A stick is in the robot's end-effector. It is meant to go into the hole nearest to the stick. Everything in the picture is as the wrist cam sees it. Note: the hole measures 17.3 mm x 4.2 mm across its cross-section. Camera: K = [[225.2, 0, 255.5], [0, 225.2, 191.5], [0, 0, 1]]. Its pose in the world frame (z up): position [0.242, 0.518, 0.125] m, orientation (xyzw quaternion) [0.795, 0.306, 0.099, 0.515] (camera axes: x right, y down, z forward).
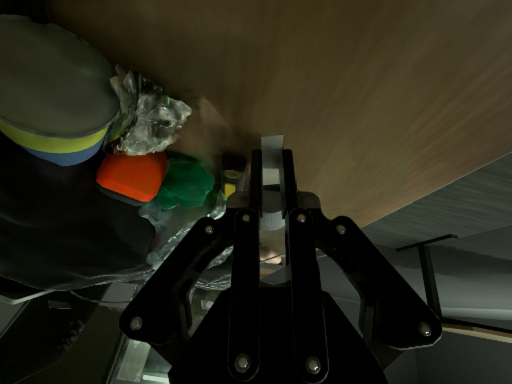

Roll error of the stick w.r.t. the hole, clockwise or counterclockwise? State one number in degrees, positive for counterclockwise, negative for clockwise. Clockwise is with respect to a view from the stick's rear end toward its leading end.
+14
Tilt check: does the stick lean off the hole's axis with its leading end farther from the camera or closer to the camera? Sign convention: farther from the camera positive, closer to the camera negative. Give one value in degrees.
+2
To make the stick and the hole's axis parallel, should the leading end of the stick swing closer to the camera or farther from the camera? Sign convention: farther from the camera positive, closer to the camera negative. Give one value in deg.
-2
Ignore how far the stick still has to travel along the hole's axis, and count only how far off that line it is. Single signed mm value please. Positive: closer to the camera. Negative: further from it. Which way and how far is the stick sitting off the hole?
-2
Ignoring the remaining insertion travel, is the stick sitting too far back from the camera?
Yes.
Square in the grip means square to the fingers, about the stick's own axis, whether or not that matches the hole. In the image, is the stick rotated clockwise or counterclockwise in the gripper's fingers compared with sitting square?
counterclockwise
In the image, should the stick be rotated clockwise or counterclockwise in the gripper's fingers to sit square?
clockwise
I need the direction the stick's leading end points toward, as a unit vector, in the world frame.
[0.62, -0.79, -0.03]
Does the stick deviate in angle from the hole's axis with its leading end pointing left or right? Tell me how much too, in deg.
Left, 1°
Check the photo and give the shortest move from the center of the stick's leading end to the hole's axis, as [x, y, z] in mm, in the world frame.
[0.3, 0.3, 1.9]
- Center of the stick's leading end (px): (269, 183)
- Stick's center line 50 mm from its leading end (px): (272, 141)
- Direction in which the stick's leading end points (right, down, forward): [0.03, 0.44, 0.90]
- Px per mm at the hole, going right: 1.3
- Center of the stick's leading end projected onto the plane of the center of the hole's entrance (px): (269, 186)
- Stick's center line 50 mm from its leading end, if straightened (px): (270, 139)
